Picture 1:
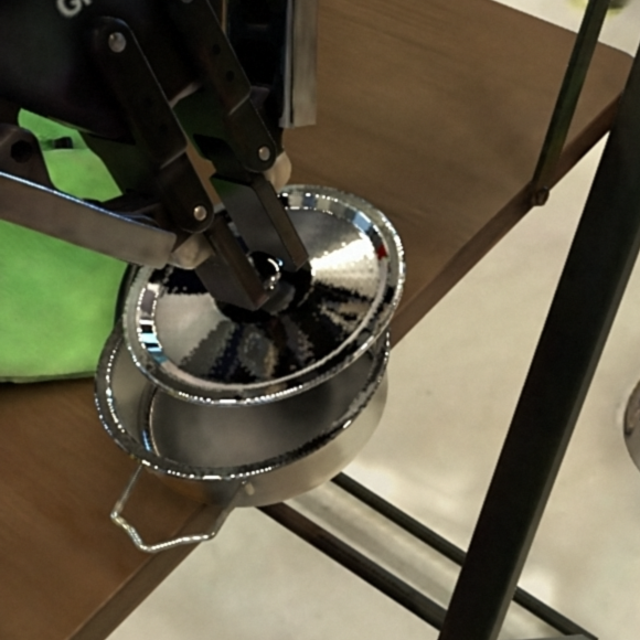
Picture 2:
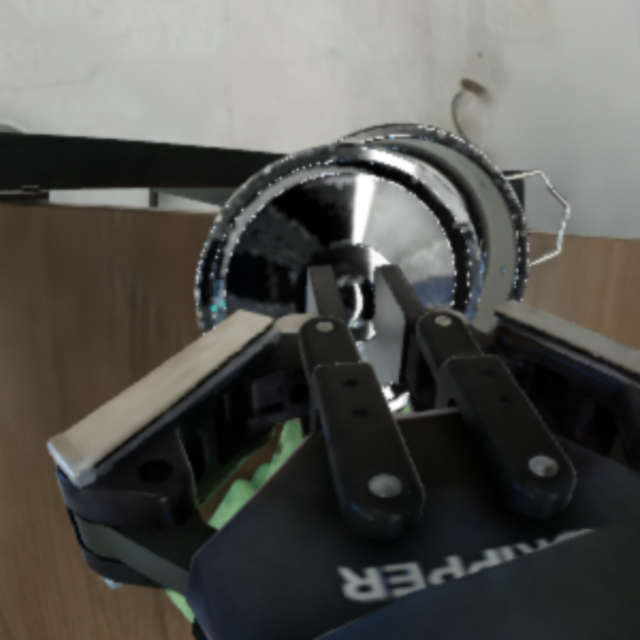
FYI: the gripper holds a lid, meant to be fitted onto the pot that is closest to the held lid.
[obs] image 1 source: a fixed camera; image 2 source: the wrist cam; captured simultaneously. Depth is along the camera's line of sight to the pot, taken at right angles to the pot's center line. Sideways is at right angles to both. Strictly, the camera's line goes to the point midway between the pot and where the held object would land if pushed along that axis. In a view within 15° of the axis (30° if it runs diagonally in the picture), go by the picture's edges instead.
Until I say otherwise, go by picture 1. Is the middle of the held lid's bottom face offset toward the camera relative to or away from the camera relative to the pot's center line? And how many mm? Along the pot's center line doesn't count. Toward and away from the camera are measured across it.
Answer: away, 18 mm
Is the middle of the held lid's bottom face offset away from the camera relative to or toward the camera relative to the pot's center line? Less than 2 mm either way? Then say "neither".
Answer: away
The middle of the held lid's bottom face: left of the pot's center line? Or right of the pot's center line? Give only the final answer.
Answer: right
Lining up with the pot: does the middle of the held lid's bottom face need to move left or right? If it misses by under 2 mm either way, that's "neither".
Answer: left
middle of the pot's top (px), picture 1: [243, 351]
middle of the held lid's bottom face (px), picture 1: [267, 291]
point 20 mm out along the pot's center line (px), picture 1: [227, 314]
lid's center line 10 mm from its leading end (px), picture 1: [257, 272]
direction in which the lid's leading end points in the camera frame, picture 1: [0.10, 0.60, 0.79]
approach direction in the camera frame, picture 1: [0.03, 0.62, 0.78]
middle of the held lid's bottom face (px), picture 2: [344, 292]
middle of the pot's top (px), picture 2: [404, 267]
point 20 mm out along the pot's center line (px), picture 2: [421, 279]
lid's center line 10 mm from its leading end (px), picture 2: [351, 301]
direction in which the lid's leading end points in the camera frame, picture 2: [-0.09, -0.18, 0.98]
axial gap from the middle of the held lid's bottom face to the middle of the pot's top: 5 mm
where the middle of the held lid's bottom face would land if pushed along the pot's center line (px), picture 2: [342, 288]
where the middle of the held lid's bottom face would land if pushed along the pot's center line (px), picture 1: [270, 301]
